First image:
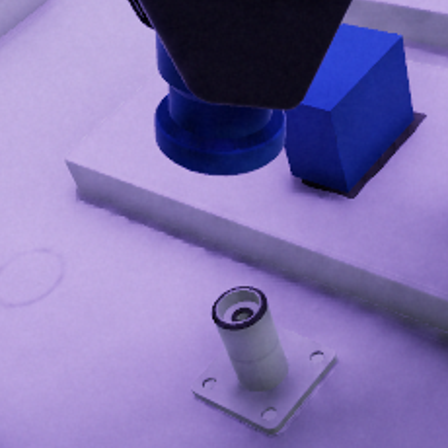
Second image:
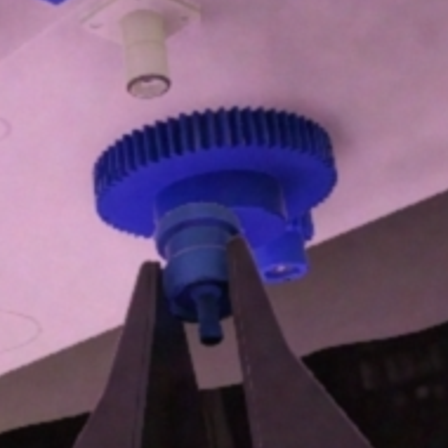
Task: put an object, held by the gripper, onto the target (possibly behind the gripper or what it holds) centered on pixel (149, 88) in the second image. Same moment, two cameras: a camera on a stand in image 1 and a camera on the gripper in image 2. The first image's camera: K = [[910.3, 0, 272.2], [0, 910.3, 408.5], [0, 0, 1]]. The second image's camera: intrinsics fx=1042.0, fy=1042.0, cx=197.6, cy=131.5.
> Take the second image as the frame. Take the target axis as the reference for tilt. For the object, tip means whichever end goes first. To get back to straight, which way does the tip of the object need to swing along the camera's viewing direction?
Toward the camera
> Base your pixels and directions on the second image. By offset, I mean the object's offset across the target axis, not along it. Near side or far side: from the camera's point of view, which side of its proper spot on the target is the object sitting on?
Near side
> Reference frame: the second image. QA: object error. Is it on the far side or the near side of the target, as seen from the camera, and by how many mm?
Near side, 5.3 mm
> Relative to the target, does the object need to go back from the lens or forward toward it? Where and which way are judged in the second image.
Back from the lens, 5.3 mm.
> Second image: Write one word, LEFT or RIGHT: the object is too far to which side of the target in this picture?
RIGHT
